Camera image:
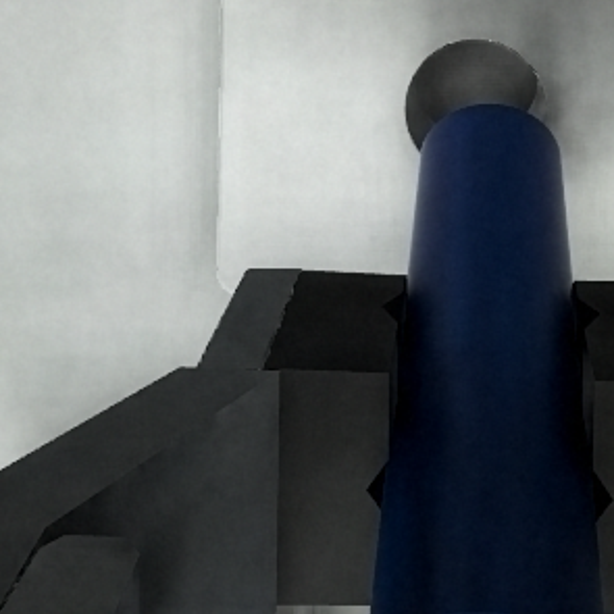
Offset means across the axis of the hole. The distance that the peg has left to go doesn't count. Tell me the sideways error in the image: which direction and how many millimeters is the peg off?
Right, 2 mm

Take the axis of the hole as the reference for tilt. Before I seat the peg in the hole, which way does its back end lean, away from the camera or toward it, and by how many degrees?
Away from the camera, by 21 degrees.

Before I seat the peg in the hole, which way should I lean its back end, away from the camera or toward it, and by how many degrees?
Toward the camera, by 21 degrees.

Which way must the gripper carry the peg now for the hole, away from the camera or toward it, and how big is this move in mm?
Toward the camera, 4 mm.
